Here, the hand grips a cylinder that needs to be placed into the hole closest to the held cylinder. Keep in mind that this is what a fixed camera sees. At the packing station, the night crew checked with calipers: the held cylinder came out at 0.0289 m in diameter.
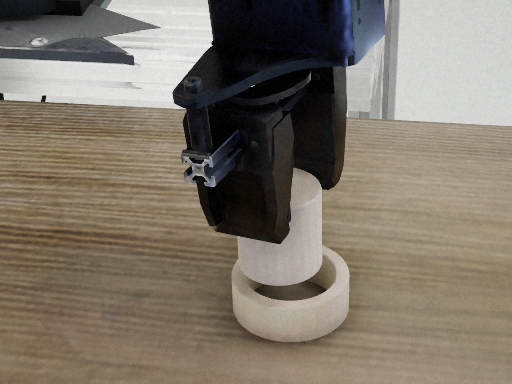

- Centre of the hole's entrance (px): (290, 271)
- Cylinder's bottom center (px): (280, 261)
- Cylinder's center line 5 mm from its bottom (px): (280, 249)
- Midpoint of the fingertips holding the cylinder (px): (281, 210)
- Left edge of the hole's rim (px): (244, 272)
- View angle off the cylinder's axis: 55°
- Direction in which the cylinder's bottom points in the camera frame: [0.04, 0.85, 0.52]
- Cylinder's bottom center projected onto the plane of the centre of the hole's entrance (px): (280, 270)
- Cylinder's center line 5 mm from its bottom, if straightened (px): (280, 249)
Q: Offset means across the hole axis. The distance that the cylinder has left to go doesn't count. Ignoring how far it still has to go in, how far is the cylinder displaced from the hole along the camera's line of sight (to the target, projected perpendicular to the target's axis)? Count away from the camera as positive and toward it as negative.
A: +1 mm
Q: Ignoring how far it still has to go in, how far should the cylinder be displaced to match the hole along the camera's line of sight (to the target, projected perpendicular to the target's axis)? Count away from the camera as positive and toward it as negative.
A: -1 mm
